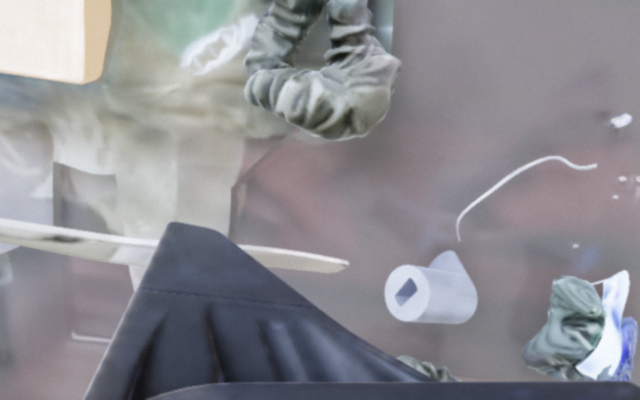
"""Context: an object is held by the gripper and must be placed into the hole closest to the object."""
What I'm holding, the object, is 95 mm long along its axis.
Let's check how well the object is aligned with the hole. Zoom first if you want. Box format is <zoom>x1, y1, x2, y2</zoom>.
<zoom>230, 160, 450, 380</zoom>
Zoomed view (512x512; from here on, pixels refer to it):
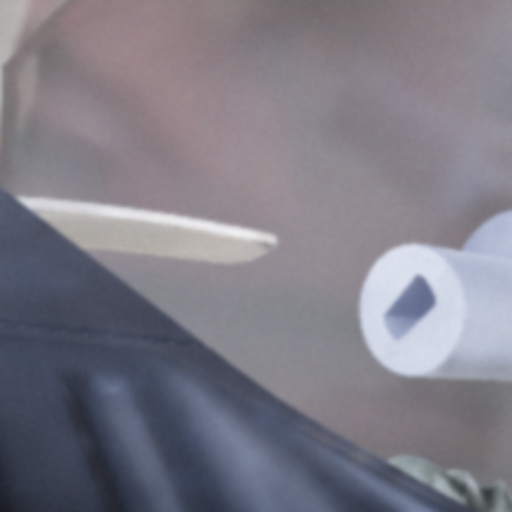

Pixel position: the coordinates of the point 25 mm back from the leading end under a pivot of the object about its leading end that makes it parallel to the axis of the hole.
[93, 224]

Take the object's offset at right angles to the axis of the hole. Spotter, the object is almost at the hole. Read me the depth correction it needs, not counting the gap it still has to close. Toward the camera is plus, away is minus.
+2.6 mm

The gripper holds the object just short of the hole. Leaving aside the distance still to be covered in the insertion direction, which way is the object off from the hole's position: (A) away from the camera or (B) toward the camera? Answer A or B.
A

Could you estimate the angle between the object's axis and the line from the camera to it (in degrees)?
45 deg

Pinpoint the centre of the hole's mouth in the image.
[409, 308]

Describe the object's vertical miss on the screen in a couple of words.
Too far up

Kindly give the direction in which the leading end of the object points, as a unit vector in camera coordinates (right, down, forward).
[0.74, 0.18, 0.65]

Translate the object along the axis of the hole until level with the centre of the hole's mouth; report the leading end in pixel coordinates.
[396, 269]

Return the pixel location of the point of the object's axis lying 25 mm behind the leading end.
[93, 230]

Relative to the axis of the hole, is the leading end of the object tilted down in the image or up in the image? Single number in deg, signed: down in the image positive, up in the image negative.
-1

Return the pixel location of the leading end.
[265, 249]
